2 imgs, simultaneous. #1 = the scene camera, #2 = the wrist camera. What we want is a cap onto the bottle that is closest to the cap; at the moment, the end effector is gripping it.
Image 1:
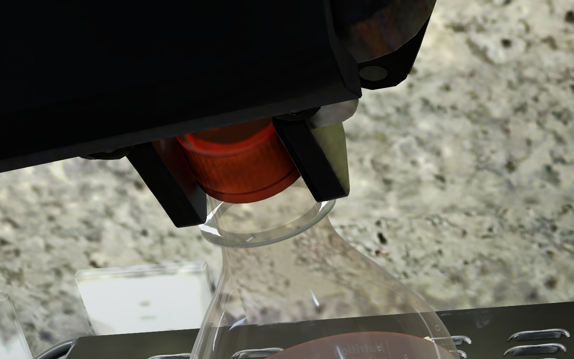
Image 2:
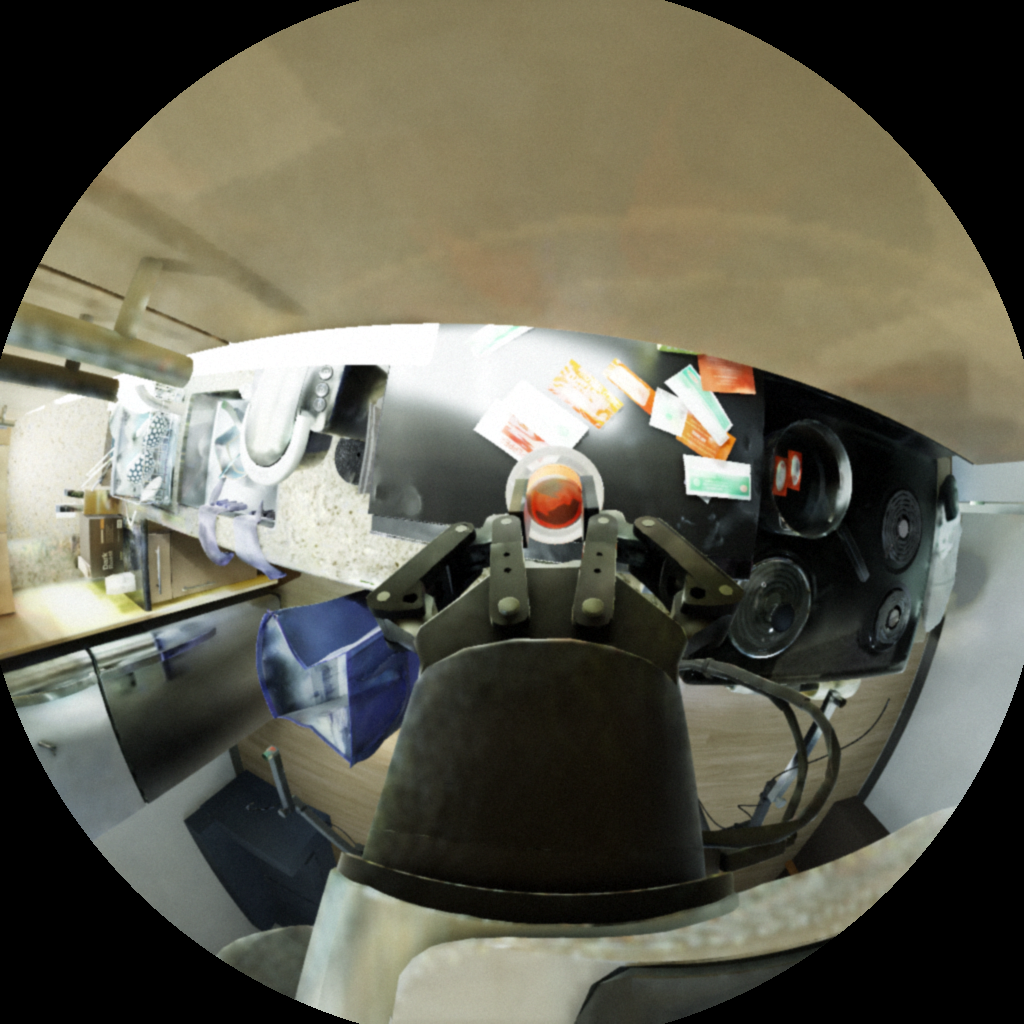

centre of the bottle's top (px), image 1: (266, 205)
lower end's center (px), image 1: (253, 152)
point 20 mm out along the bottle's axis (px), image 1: (243, 129)
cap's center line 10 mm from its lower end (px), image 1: (240, 124)
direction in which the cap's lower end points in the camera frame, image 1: [0.28, 0.61, 0.74]
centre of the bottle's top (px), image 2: (554, 492)
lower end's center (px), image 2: (554, 490)
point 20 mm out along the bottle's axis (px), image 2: (553, 491)
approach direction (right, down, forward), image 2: [0.13, -0.03, 0.99]
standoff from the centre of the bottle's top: 14 mm
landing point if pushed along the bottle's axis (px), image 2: (555, 491)
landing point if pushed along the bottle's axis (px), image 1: (269, 203)
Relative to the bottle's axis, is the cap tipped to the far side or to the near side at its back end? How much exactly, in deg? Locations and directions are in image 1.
22.2° to the near side
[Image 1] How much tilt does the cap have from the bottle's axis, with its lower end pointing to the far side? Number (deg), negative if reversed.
22.2
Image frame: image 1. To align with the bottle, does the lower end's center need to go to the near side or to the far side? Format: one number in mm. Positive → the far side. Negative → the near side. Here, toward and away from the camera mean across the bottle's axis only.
0
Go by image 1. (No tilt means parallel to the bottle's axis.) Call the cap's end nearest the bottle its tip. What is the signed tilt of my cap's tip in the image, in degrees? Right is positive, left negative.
5.6°
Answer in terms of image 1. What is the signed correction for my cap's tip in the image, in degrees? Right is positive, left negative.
-5.6°
